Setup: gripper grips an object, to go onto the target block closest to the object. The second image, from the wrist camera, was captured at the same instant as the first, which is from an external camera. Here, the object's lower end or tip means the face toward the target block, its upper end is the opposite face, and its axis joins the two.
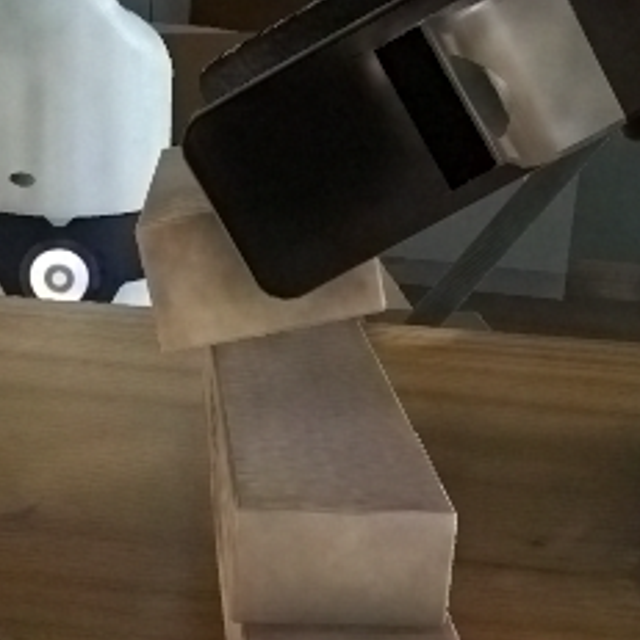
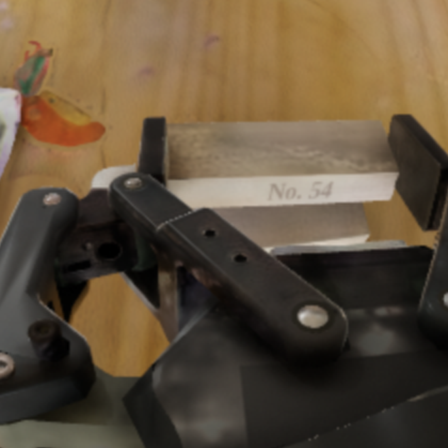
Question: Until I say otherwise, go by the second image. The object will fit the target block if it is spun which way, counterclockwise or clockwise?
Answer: counterclockwise

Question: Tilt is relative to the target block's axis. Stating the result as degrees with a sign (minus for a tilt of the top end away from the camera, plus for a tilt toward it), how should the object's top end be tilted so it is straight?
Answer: +15°

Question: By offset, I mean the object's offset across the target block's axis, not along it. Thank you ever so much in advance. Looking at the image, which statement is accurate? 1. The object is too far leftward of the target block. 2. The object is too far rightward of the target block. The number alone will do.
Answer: 2

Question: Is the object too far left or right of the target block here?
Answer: right

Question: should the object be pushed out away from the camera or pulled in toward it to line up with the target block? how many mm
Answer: pulled in toward the camera, 7.9 mm

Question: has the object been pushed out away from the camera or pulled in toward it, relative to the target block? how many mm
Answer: pushed out away from the camera, 7.9 mm
